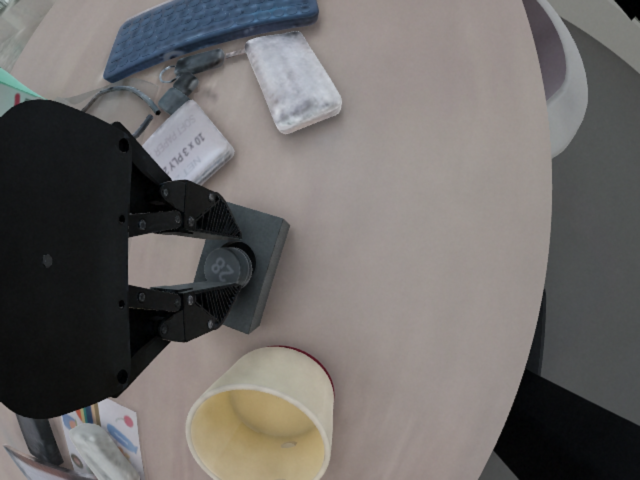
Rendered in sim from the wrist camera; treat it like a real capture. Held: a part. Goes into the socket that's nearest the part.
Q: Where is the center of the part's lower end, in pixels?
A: (233, 268)
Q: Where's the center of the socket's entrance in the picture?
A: (234, 262)
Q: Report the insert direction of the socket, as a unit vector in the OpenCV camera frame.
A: [0.04, 0.09, 0.99]
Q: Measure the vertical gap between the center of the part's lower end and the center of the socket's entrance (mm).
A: 3.9
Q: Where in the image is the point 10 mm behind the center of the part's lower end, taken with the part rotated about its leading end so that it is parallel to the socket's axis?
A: (228, 268)
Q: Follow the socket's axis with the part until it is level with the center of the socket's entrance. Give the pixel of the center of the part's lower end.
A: (235, 268)
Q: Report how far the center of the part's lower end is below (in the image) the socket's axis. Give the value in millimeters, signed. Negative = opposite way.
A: 4.3
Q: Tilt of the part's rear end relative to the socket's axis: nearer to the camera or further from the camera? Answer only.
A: further
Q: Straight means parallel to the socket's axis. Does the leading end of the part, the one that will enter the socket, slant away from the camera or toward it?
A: toward
